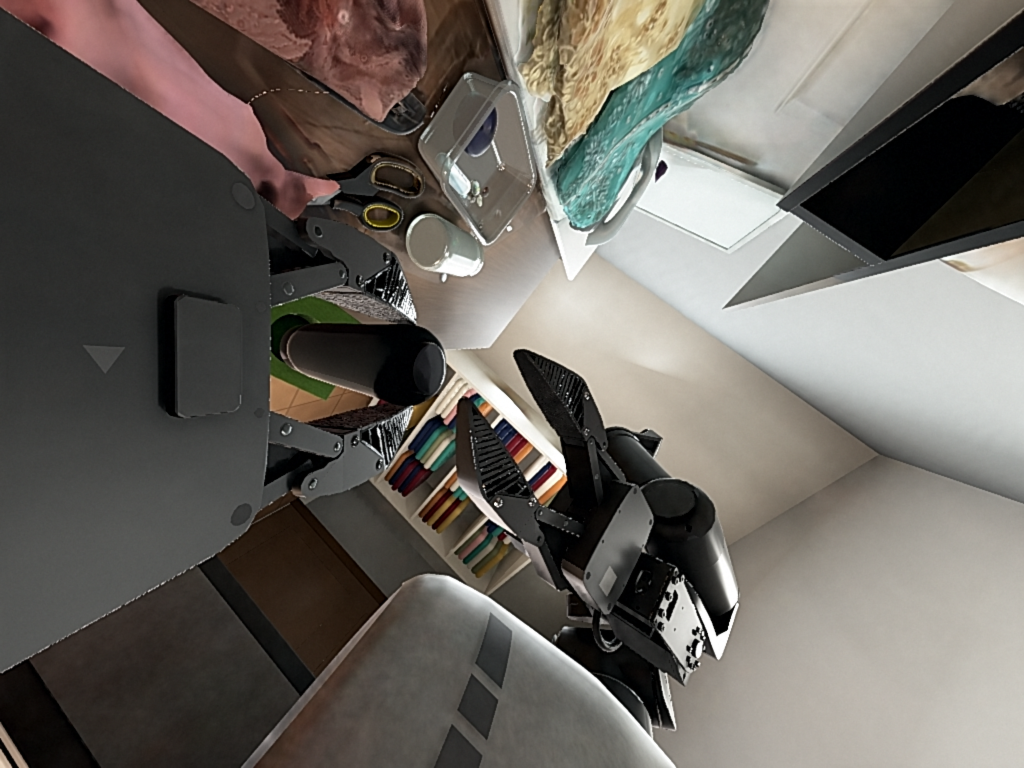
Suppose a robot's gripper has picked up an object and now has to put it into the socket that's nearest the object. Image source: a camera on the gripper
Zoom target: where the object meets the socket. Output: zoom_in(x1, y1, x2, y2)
zoom_in(200, 240, 460, 500)
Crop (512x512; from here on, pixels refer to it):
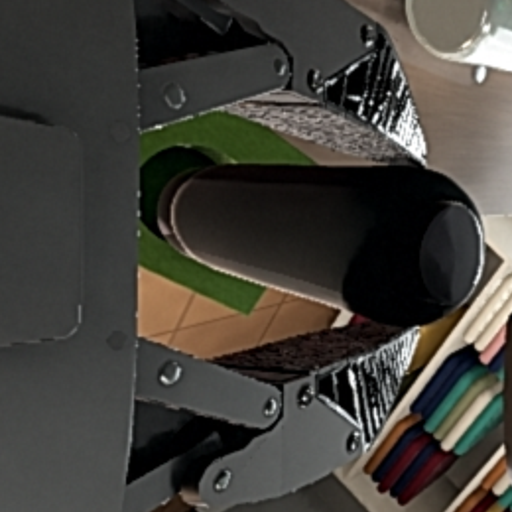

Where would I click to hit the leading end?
(209, 213)

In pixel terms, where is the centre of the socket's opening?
(197, 197)

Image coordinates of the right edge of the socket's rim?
(254, 194)

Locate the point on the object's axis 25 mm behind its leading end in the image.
(245, 219)

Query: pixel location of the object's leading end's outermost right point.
(256, 209)

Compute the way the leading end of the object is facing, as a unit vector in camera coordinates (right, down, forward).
[-0.87, -0.15, 0.48]

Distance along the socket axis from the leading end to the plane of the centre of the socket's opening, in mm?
Unclear from nearly end-on: roughly 0 to 26 mm. A side view would help.

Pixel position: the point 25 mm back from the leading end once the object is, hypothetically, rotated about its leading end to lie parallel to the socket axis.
(231, 218)

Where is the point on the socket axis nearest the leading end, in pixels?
(212, 200)

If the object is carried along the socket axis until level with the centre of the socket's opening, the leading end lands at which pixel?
(194, 210)

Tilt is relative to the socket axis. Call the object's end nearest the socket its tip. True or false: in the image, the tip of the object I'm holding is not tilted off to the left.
False

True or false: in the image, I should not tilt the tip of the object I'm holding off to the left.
True

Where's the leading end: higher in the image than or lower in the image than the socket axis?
Lower

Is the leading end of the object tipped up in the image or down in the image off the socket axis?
Up

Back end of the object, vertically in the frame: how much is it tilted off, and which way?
2°, down
